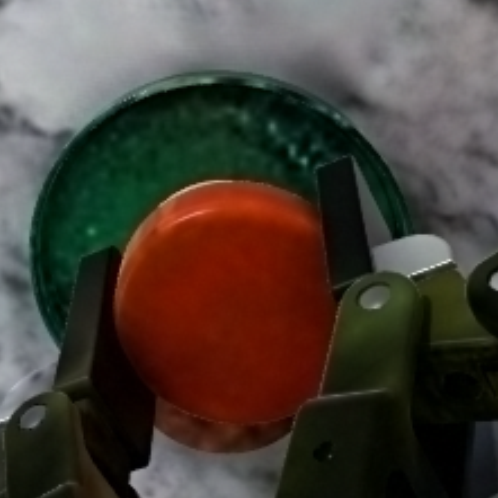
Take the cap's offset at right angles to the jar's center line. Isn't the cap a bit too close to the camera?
Yes

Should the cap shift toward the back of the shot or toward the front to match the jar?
Toward the back

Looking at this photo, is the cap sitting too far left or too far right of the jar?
It's sitting too far right.

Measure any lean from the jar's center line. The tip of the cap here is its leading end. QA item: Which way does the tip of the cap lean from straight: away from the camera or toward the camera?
The tip leans 7° toward the camera.
